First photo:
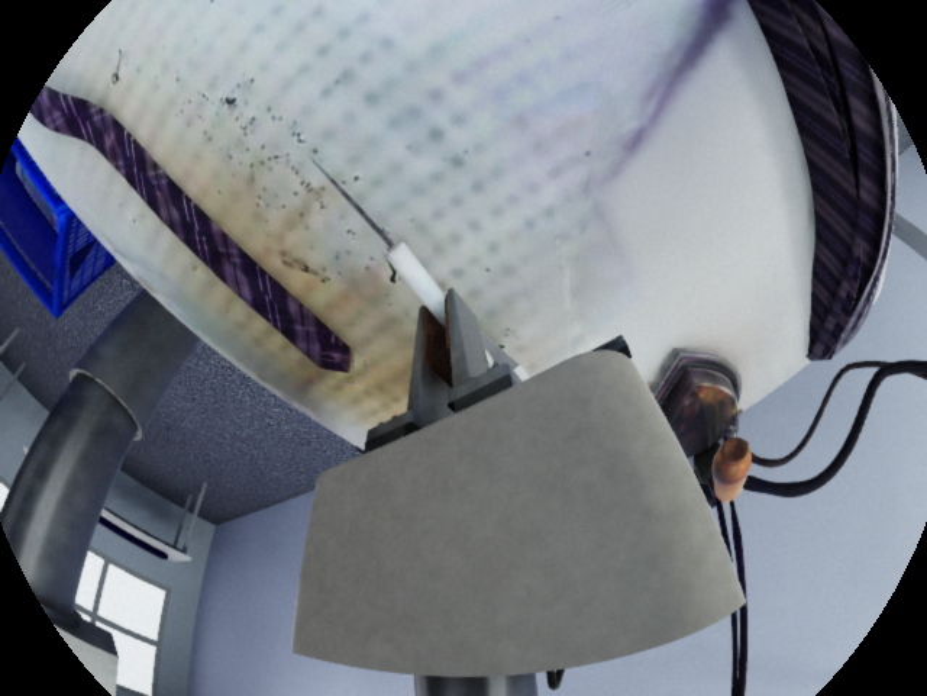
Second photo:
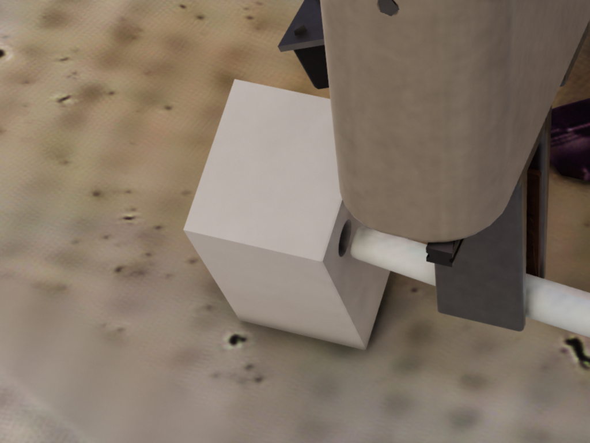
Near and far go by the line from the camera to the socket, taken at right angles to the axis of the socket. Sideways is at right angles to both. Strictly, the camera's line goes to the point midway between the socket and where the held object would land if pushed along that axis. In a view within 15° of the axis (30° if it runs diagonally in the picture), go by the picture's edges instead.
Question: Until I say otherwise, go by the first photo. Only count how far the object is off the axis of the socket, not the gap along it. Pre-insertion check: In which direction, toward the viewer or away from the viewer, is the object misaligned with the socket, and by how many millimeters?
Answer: Away from the viewer, 1.5 mm

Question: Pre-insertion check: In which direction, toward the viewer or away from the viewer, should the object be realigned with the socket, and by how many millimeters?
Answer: Toward the viewer, 1.5 mm

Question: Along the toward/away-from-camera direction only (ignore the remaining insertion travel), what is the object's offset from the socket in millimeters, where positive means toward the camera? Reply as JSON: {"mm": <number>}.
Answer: {"mm": -1.5}

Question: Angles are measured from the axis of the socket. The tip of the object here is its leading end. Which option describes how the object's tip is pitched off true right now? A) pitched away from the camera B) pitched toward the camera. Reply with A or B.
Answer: B

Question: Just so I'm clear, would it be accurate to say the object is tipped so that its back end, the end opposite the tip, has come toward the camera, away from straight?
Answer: No

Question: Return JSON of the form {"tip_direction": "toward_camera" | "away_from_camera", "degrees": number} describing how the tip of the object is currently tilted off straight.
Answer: {"tip_direction": "toward_camera", "degrees": 6.1}
